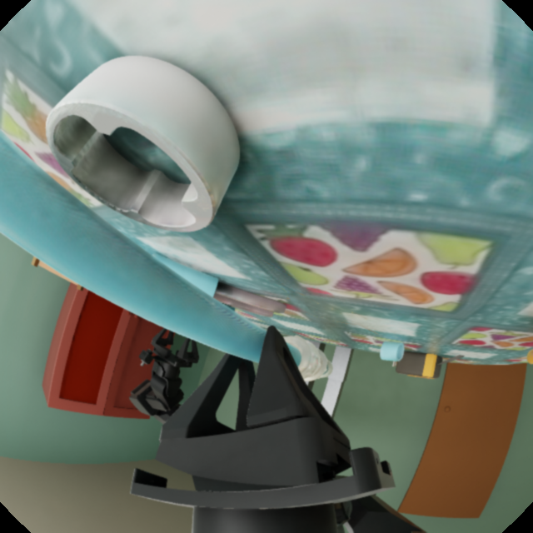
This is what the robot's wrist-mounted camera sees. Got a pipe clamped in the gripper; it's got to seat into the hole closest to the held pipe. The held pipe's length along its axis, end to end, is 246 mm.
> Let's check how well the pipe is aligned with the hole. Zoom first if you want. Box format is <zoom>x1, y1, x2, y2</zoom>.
<zoom>230, 290, 330, 390</zoom>
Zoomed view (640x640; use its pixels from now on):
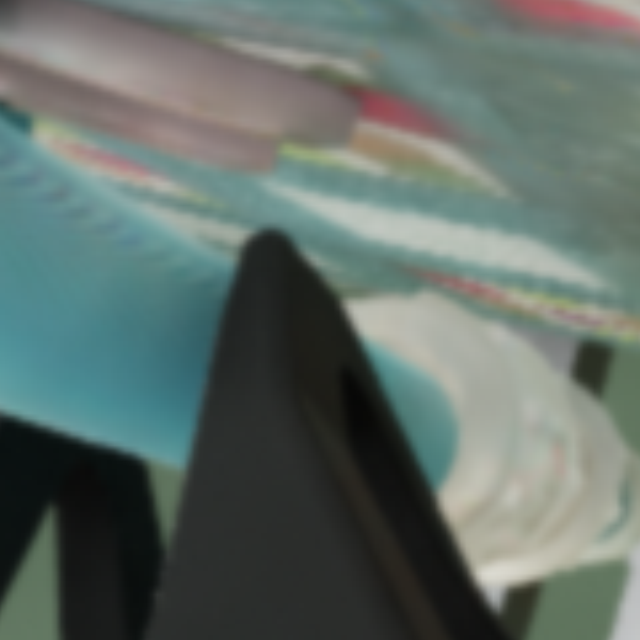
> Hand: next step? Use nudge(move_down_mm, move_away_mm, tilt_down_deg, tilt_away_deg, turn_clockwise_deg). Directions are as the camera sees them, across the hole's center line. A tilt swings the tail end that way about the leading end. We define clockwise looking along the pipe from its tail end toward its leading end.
nudge(-2.3, 4.2, 0, -6, 0)
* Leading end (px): (382, 442)
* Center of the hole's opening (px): (379, 421)
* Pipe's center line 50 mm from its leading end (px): (193, 358)
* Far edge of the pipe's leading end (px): (313, 412)
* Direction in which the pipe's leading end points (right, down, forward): [0.45, 0.48, 0.75]
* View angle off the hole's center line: 18°
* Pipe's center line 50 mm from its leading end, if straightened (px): (238, 381)
